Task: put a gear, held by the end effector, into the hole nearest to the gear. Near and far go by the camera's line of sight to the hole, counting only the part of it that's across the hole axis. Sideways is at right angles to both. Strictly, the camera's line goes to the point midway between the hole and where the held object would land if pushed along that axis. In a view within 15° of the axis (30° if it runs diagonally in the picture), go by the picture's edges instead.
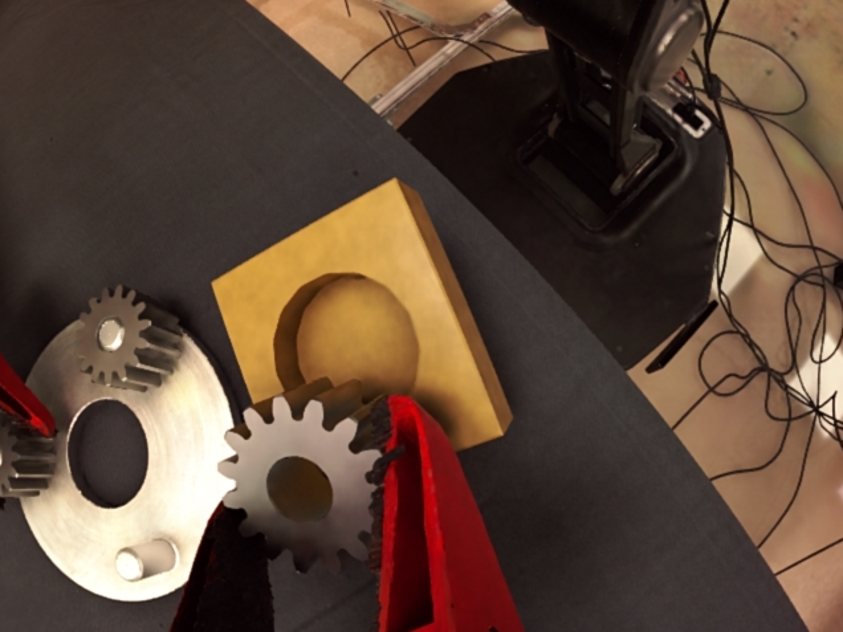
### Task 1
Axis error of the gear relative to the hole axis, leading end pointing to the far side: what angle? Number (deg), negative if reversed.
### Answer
4

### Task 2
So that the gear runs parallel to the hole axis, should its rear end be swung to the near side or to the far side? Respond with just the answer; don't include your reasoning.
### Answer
Far side

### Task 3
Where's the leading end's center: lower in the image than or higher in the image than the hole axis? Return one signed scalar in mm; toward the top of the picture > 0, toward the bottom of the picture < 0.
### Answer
-25.5

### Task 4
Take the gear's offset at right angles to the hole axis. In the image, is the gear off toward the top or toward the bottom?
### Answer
Bottom
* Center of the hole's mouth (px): (341, 352)
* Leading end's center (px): (340, 456)
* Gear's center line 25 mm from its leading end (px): (299, 490)
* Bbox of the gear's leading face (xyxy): [268, 376, 421, 530]
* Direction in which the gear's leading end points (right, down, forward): [0.34, -0.01, 0.94]
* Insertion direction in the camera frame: [0.42, 0.01, 0.91]
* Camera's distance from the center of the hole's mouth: 14.0 cm
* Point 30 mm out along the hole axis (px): (282, 364)
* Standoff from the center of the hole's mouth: 9.6 mm
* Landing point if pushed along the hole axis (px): (356, 447)
